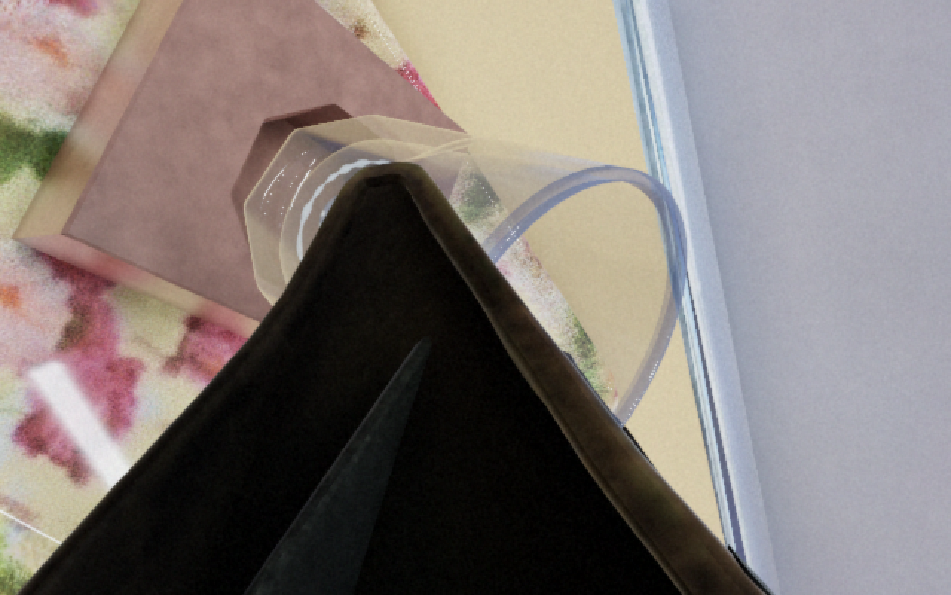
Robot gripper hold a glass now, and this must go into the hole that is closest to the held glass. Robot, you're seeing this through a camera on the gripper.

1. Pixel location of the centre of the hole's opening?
(330, 207)

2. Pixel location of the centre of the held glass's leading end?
(339, 217)

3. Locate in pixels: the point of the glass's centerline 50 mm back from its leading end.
(482, 303)

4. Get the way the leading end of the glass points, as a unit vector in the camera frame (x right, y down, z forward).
[-0.66, -0.40, 0.64]

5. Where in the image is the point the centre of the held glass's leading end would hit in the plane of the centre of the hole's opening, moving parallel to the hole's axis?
(285, 221)

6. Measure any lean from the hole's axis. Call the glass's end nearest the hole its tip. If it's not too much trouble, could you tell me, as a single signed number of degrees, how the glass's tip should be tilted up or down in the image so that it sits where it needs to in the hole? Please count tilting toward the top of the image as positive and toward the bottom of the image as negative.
-21°

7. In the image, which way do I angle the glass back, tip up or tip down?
Tip down

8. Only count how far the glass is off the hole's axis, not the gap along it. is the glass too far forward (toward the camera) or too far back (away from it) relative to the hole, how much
too far forward, 14.0 mm

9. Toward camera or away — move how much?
14.0 mm away from the camera.
